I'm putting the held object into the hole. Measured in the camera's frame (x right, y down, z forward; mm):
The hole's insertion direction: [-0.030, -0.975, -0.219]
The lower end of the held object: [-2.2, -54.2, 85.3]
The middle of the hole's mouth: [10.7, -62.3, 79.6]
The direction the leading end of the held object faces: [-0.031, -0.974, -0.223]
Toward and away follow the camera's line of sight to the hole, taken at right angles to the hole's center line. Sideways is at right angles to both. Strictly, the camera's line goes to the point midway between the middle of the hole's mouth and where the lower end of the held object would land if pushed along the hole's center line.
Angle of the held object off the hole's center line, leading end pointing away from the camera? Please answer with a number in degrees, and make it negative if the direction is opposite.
0
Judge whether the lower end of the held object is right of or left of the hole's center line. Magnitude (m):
left, 0.0133 m
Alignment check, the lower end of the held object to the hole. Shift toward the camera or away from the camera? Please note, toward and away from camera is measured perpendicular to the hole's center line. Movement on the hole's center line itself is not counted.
toward
